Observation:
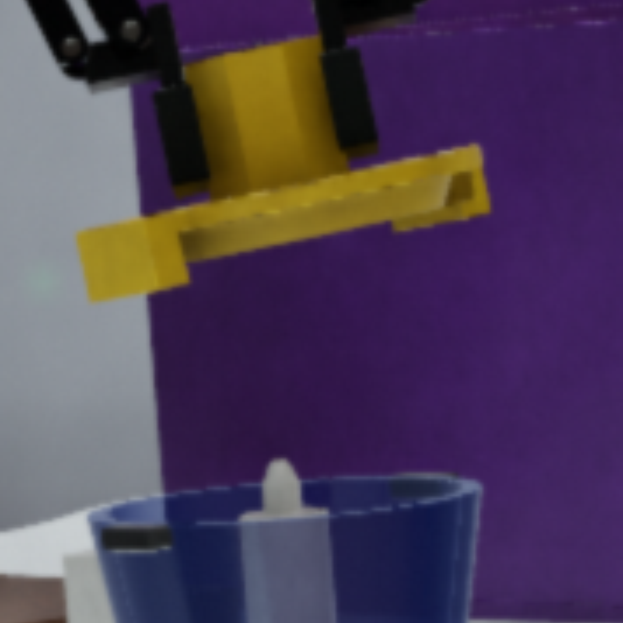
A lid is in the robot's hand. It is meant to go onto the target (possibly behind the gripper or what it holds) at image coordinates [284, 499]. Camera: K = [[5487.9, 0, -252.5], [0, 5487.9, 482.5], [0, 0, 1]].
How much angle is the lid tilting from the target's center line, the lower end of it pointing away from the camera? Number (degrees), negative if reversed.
-2
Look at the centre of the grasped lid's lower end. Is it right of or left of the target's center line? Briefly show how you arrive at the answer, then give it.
Lower end at (295, 257), target at (284, 499)
Gap along the axis ≈ 41.1 mm
Pushed straight on, it lands at (314, 494)
Its miss has a component of 30.0 px right
Scale that way ≈ 5.85 px/mm
Offset = 30.0 / 5.85 = 5.1 mm
Answer: right
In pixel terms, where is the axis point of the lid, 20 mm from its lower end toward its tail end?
(271, 142)
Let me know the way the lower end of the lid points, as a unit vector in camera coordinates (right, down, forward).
[0.21, 0.98, 0.04]
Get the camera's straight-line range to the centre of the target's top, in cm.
94.5 cm
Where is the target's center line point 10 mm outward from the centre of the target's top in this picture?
(279, 441)
